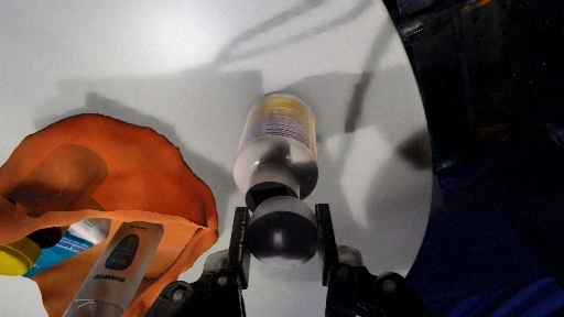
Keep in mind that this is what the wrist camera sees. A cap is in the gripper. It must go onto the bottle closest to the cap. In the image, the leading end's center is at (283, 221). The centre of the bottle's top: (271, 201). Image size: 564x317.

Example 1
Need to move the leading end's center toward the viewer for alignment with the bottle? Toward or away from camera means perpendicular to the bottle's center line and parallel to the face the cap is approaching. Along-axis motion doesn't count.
Yes
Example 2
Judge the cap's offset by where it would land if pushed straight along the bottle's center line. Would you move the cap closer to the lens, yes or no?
Yes
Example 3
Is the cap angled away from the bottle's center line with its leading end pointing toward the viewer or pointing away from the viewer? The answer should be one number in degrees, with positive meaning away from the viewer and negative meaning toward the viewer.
11
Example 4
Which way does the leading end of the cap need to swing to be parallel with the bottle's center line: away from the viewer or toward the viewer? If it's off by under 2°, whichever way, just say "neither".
Toward
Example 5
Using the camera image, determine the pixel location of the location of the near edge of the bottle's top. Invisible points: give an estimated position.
(273, 181)
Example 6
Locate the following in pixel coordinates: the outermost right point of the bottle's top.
(299, 204)
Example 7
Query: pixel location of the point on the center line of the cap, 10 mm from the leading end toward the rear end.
(283, 233)
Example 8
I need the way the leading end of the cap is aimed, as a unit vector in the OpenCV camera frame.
[0.03, -0.43, 0.90]
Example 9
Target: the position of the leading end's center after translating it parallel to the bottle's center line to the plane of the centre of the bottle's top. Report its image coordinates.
(284, 211)
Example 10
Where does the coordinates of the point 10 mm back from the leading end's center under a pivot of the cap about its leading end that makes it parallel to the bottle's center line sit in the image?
(282, 235)
